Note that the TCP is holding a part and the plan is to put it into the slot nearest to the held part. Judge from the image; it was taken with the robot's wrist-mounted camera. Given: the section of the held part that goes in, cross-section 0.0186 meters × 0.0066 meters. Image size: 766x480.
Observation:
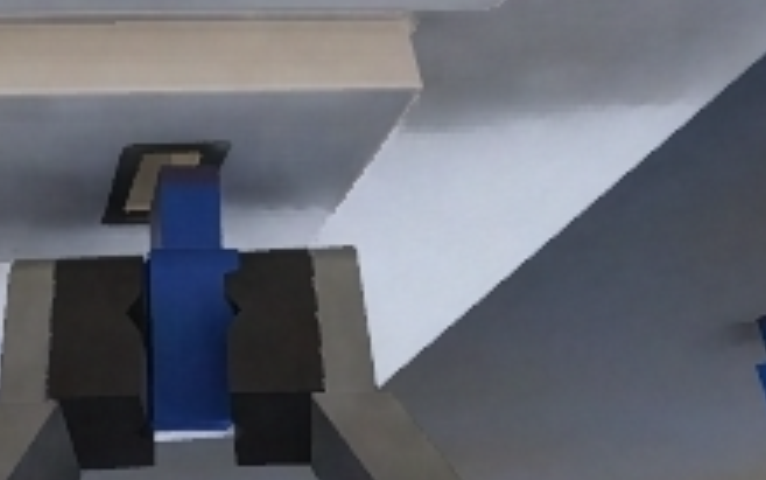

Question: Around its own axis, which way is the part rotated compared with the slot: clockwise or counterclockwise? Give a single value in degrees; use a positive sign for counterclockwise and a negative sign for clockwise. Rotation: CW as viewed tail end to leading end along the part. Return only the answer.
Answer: +5

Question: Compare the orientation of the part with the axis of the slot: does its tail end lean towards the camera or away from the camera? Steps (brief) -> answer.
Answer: Leading end at (181, 190)
20 mm back along its center line: (188, 368)
If it were straight, that would be at (202, 363)
The difference has a component of 4.3 px away from the camera
At about 2.38 px/mm, that's 4.3 / 2.38 = 1.8 mm
Its tail end leans asin(1.8 / 20) = 5° that way, so its leading end points towards the camera
Final answer: Away

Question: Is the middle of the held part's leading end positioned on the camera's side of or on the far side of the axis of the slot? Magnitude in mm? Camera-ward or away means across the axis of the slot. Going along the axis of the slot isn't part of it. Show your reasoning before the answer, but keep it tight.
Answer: Leading end at (181, 190), slot at (161, 186)
Gap along the axis ≈ 1.6 mm
Pushed straight in, it lands at (180, 177)
Its miss has a component of 7.0 px towards the camera
Scale that way ≈ 3.25 px/mm
Offset = 7.0 / 3.25 = 2.2 mm
Final answer: 2.2 mm to the camera's side

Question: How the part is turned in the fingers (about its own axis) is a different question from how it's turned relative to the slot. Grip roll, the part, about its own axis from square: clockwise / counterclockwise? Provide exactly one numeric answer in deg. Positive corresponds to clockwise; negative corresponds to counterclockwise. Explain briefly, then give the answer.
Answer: Across its leading end, its midline runs from (154, 190) to (209, 190)
Square in the fingers, that would run from (154, 191) to (209, 188)
So it's rolled about 9° clockwise
Final answer: +9

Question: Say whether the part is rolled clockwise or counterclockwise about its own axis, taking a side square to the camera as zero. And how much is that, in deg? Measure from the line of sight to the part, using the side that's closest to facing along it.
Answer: 6° clockwise

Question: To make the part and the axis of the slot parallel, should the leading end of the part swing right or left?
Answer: Left

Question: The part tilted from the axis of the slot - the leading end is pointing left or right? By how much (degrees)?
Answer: 4° right

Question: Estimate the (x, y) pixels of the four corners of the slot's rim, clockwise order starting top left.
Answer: (142, 153), (207, 152), (178, 216), (120, 218)

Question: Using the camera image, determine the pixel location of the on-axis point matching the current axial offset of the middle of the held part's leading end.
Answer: (163, 199)
